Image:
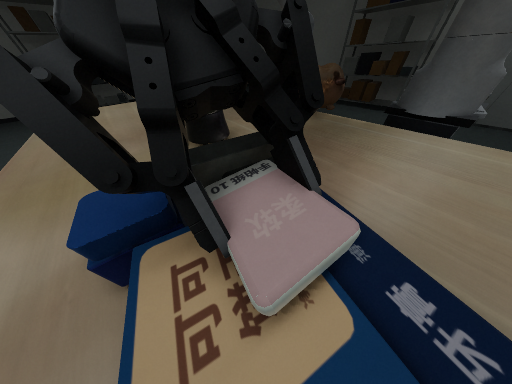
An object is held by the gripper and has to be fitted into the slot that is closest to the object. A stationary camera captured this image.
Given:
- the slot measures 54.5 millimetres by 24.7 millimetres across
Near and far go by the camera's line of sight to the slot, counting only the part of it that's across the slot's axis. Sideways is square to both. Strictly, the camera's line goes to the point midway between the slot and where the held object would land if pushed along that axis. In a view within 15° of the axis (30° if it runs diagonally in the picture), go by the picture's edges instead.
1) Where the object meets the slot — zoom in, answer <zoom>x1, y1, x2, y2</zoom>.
<zoom>90, 110, 360, 380</zoom>
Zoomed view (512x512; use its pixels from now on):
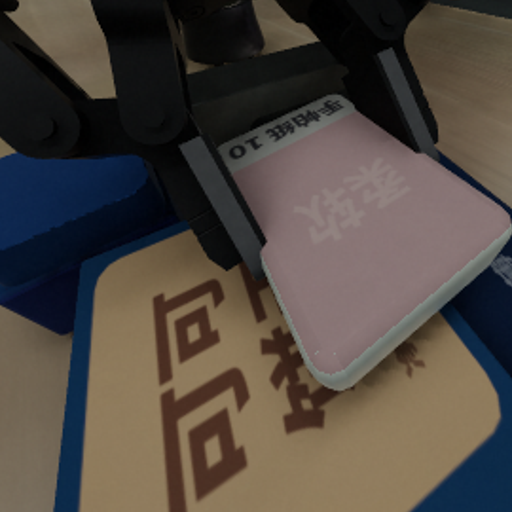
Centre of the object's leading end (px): x=283, y=136
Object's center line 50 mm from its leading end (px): x=359, y=232
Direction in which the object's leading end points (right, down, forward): [-0.50, -0.58, 0.64]
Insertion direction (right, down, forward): [-0.50, -0.57, 0.65]
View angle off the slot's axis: 45°
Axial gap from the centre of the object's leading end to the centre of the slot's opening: 2.8 mm
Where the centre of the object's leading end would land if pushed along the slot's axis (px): x=280, y=132
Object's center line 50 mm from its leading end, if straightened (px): x=359, y=230

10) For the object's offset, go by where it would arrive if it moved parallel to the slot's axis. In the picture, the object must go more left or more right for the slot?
More right

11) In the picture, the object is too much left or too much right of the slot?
Too much left

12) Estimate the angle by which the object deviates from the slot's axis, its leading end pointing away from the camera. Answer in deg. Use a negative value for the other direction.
-1

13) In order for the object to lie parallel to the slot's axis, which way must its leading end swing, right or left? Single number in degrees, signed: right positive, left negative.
-1

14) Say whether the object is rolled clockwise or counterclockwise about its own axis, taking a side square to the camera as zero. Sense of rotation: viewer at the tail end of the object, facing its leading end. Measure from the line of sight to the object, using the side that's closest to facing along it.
Clockwise

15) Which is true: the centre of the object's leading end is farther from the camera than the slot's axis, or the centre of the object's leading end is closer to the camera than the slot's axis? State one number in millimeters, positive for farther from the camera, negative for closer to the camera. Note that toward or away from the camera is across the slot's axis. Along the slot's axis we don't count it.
-9.5

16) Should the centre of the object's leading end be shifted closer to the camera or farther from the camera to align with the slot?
Farther

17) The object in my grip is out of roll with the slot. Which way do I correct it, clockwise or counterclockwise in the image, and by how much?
Clockwise, by 7°.

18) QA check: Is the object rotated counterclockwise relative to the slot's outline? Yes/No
Yes
